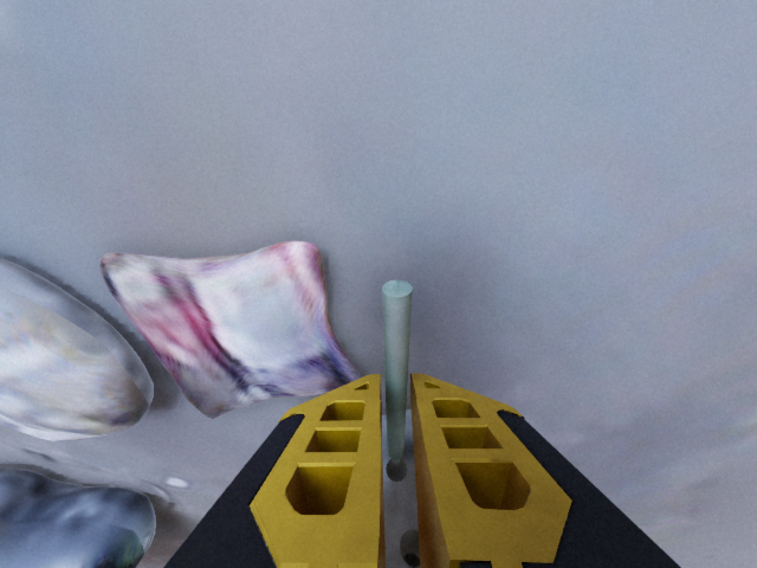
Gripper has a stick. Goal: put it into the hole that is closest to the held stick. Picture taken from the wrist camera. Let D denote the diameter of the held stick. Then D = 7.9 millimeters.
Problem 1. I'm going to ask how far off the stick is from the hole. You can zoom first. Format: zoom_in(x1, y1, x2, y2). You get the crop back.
zoom_in(350, 380, 470, 500)
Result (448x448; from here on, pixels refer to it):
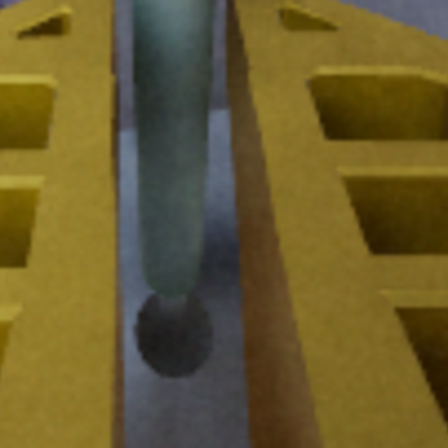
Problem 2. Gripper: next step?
Swing the stick's tail end 4° away from the camera, pivoting on its leading end. Shift the stick 0.74 cm towards the camera. Then slide it straight in.
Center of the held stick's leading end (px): [170, 262]
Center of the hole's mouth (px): [173, 331]
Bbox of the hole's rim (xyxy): [134, 287, 213, 378]
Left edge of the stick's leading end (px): [139, 262]
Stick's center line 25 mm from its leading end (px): [171, 166]
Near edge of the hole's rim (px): [175, 379]
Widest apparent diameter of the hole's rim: 91 px
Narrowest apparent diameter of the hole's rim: 78 px
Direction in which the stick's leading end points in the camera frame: [0.04, 0.83, 0.56]
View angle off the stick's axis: 21°
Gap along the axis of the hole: 0.08 cm
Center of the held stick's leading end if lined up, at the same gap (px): [173, 328]
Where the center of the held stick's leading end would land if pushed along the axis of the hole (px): [170, 265]
